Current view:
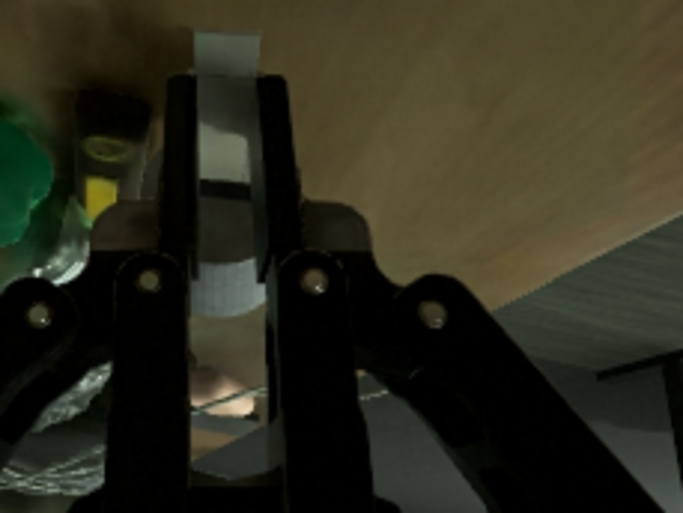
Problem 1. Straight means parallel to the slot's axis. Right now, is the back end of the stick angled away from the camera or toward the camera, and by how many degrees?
Toward the camera, 2 degrees
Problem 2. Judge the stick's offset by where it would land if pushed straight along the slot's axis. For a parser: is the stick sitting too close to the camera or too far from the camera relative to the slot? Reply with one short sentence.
It is too far from the camera.
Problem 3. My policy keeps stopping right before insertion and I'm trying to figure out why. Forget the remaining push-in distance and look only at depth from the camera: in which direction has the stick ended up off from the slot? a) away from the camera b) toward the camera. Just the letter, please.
a
